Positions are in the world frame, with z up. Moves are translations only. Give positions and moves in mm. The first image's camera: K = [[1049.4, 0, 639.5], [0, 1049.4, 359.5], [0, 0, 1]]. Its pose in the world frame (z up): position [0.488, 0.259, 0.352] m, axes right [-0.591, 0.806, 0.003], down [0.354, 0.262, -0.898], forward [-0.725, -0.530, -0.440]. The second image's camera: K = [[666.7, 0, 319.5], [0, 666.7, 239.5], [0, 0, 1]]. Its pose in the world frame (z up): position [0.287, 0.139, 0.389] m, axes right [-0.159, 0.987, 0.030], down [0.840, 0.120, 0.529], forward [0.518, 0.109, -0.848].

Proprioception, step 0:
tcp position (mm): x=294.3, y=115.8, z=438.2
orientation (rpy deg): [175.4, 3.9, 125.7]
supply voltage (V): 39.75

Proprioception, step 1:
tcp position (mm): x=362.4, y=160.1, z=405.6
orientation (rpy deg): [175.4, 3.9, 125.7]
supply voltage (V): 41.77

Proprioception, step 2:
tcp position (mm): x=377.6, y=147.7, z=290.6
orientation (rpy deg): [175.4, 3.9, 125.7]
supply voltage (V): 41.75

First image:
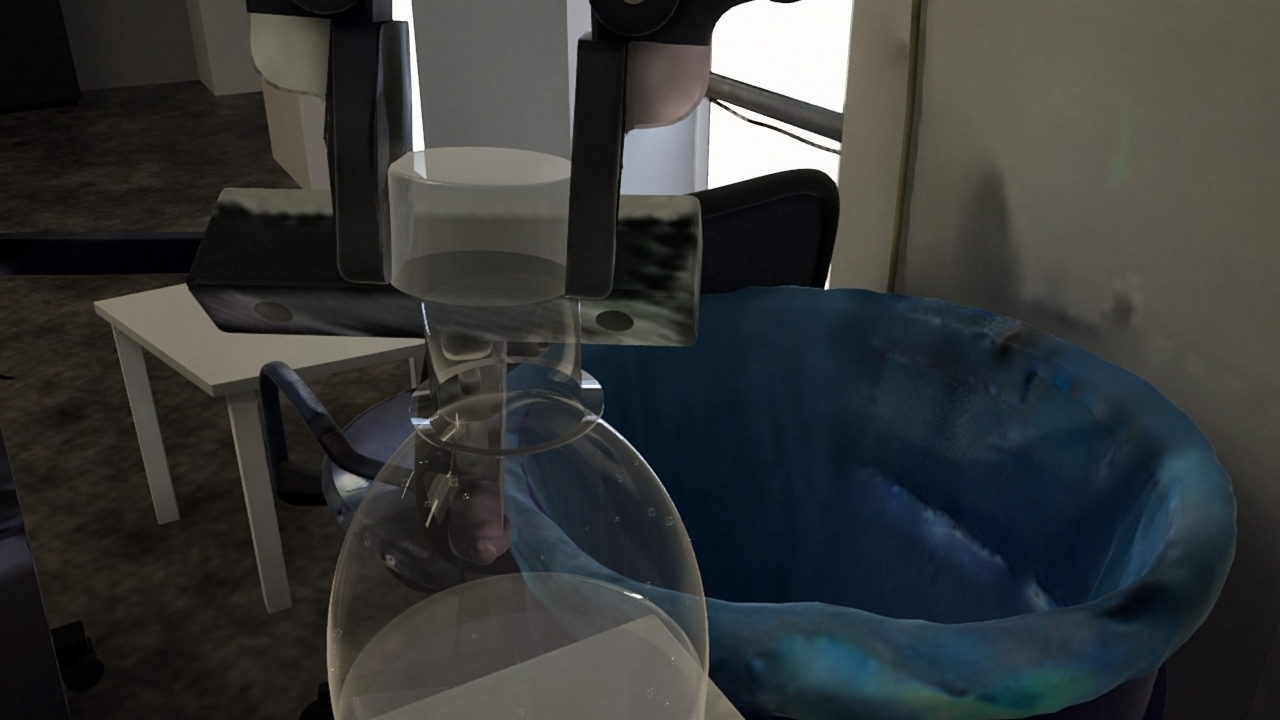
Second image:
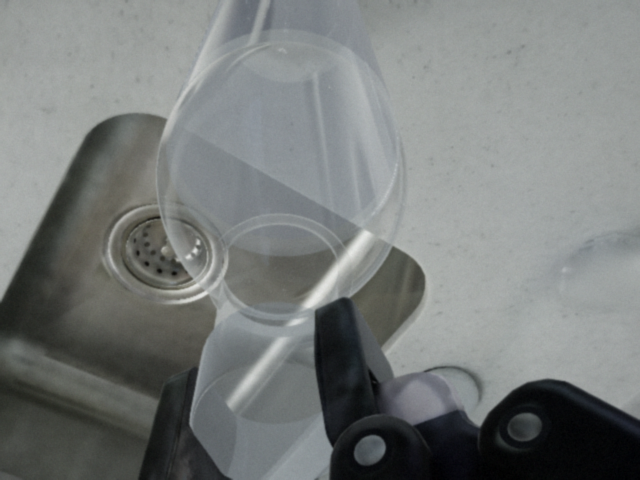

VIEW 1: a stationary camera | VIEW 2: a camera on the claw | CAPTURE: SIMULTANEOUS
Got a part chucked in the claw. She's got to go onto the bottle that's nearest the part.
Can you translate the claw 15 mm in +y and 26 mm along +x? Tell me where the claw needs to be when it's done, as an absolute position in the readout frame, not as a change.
x=403.6, y=162.7, z=290.6
